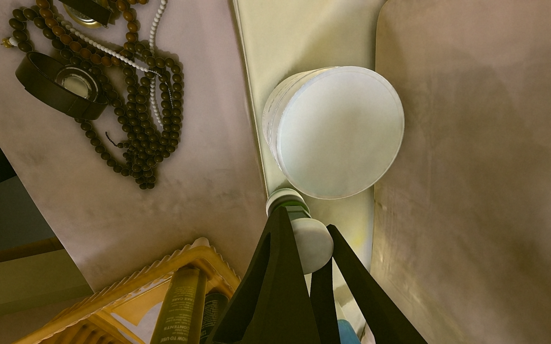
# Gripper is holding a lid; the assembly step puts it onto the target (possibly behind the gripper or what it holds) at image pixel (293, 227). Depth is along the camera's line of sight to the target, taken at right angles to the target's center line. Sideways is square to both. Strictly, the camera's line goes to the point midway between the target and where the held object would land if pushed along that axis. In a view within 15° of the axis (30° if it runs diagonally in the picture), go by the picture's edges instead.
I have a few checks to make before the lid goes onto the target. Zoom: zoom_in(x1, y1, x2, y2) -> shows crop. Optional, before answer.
zoom_in(210, 170, 350, 310)
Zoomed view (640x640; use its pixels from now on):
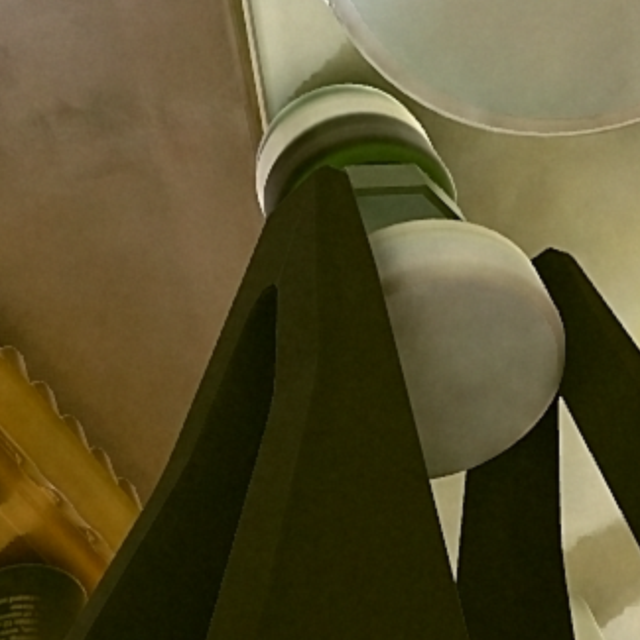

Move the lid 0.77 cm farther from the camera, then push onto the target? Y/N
No. Swing the lid's back end 2.2° right, pivoting on its leading end. Then make that move, and slide it straight on.

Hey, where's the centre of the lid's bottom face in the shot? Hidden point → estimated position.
(413, 328)

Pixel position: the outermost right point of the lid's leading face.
(538, 278)

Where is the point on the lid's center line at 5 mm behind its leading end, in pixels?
(424, 357)

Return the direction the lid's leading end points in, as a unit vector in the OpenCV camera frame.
[-0.16, -0.41, 0.90]

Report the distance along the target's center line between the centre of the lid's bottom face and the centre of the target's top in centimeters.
2.35 cm

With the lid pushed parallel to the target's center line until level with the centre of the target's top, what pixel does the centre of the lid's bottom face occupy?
(367, 221)

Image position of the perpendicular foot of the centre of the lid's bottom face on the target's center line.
(430, 373)

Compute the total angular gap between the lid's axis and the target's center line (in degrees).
2.9
